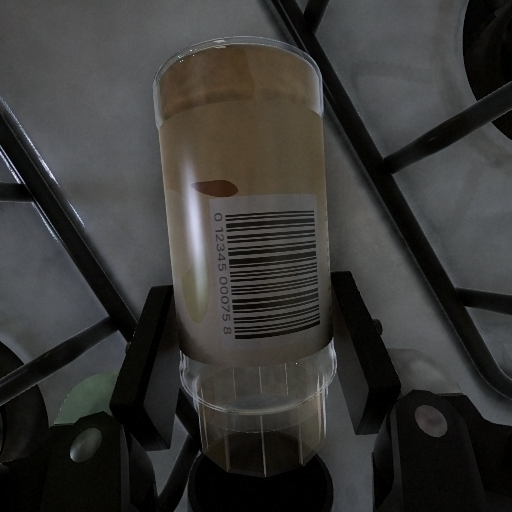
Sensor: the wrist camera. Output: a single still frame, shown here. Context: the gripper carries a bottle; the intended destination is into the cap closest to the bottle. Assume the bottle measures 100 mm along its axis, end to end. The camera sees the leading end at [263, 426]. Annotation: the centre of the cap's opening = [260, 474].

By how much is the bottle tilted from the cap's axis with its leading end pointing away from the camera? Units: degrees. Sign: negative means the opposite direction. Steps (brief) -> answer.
If it were straight, the bottle would be seen about 56° from end-on
It's seen about 56° from end-on
Its tail end leans 56 - 56 = 0°
Answer: 0
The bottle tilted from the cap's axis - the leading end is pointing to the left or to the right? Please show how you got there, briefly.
Leading end at [263, 426]
50 mm back along its center line: [251, 263]
If it were straight, that would be at [267, 262]
The difference has a component of 16.1 px to the left
At about 3.44 px/mm, that's 16.1 / 3.44 = 4.7 mm
Its tail end leans asin(4.7 / 50) = 5° that way, so its leading end points to the right
Answer: Right
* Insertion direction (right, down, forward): [-0.02, 1.00, 0.08]
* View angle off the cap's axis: 50°
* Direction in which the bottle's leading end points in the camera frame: [0.07, 0.99, 0.09]
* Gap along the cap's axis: 15.6 mm
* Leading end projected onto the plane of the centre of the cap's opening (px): [261, 474]
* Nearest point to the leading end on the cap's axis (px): [261, 426]
